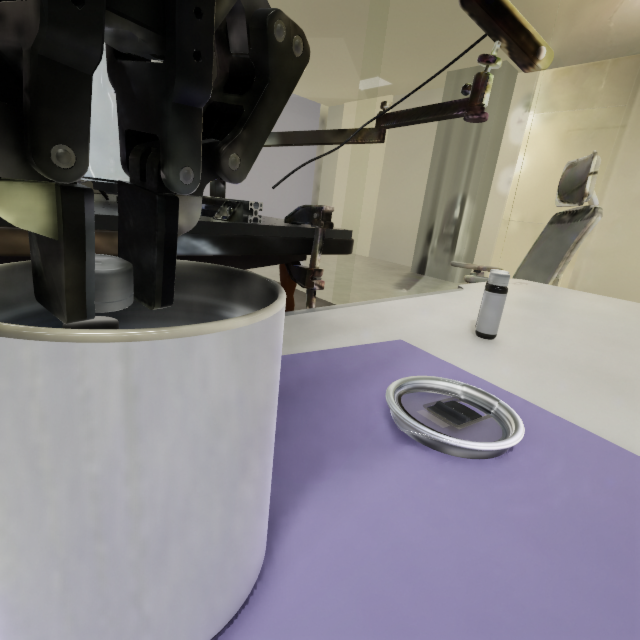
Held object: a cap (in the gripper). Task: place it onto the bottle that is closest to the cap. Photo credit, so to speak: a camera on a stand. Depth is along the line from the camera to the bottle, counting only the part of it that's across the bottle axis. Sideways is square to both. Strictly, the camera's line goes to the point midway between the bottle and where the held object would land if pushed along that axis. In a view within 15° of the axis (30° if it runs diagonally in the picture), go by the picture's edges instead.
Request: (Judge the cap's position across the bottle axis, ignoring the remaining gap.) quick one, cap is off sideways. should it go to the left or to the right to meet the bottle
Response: to the left
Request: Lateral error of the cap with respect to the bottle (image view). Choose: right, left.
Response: Right
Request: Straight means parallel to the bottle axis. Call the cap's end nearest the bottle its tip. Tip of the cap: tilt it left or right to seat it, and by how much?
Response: Right by 2°
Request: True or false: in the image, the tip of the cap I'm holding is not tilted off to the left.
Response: False
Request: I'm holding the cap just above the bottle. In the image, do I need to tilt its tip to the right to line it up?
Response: Yes
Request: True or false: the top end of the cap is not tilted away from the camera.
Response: True
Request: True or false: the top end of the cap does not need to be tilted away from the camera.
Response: False
